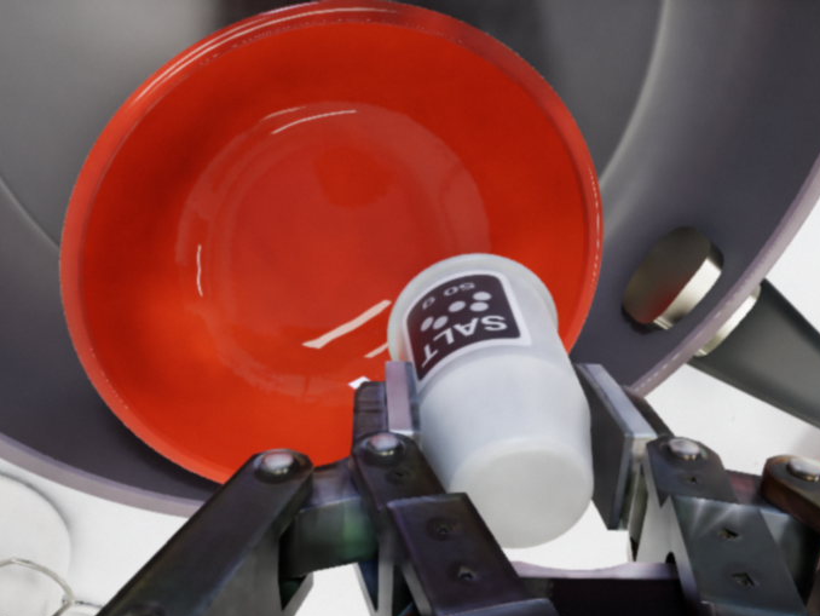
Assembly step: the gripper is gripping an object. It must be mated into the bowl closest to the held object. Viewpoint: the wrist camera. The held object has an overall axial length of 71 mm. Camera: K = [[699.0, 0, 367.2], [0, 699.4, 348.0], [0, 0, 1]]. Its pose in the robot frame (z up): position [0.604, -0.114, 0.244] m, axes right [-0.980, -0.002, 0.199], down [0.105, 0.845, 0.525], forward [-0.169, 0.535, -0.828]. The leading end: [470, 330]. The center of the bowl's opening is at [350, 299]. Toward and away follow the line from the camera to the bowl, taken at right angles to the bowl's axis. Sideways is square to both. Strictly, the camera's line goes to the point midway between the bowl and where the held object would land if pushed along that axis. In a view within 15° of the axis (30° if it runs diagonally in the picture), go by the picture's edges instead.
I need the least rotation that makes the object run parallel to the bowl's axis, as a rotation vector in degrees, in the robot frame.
[-4, -11, 0]
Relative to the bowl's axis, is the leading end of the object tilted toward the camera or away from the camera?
away
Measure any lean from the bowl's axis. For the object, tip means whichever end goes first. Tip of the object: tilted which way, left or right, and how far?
8° to the right
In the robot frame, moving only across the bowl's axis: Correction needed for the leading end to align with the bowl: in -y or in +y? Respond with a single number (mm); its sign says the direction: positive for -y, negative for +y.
-0.7
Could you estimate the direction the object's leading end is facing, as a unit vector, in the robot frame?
[-0.19, 0.07, -0.98]
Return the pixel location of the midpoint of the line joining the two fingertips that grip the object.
[485, 396]
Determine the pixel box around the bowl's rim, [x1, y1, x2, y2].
[78, 21, 589, 488]
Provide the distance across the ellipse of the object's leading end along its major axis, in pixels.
168 px
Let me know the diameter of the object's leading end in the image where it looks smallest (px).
146 px
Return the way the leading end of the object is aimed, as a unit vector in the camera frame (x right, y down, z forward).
[-0.01, -0.47, 0.88]
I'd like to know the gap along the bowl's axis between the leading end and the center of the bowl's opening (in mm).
25.7 mm
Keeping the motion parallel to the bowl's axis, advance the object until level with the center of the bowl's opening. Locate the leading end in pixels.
[444, 288]
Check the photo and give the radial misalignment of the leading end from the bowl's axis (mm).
29.2 mm
